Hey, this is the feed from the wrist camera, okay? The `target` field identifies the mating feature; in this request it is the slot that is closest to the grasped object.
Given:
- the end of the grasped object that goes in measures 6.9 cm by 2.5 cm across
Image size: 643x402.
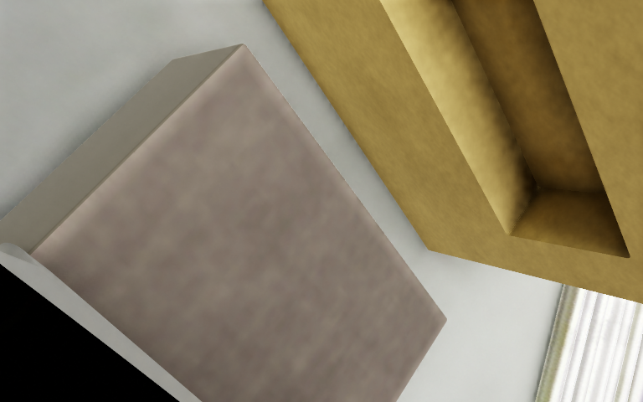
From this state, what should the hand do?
Shift the grasped object 15.3 mm right and 19.6 mm closer to the camera. Then guide it straight in.
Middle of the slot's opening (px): (500, 112)
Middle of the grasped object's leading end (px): (322, 198)
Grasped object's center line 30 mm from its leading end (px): (218, 327)
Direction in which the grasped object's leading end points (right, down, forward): [0.59, -0.73, 0.35]
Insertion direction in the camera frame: [0.60, -0.72, 0.35]
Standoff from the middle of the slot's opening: 24.8 mm
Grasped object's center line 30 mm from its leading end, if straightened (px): (216, 325)
